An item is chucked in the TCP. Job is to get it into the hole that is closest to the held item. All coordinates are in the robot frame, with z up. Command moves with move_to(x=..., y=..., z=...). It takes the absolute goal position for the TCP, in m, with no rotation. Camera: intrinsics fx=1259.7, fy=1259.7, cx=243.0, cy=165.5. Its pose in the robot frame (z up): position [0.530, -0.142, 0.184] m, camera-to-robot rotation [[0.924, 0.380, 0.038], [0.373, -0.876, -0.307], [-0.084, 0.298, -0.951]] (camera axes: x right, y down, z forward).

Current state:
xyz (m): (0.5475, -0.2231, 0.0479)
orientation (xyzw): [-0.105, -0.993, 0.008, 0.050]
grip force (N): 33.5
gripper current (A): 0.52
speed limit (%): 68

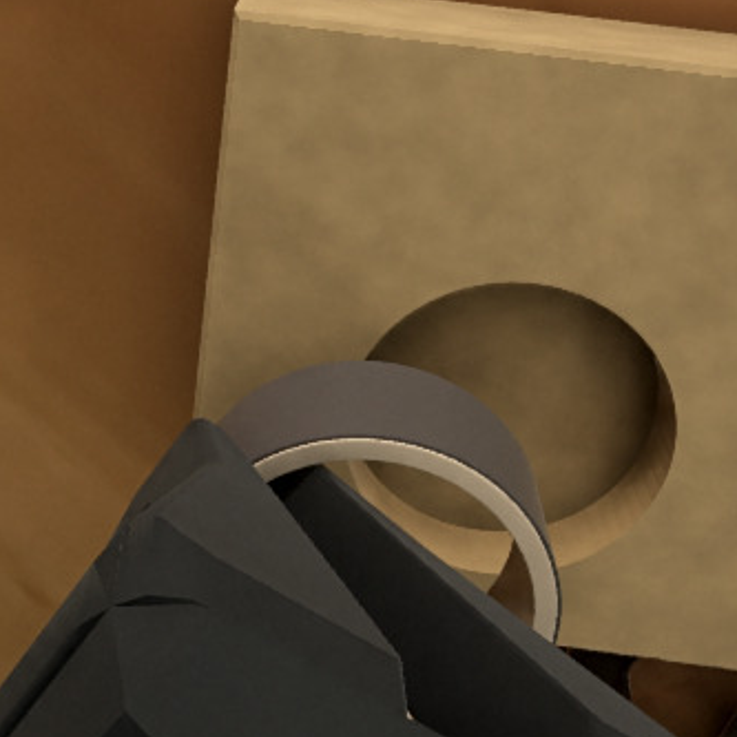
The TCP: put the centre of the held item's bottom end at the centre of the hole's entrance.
move_to(x=0.5651, y=-0.2128, z=0.0305)

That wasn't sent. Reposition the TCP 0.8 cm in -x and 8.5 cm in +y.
move_to(x=0.5395, y=-0.1381, z=0.0479)
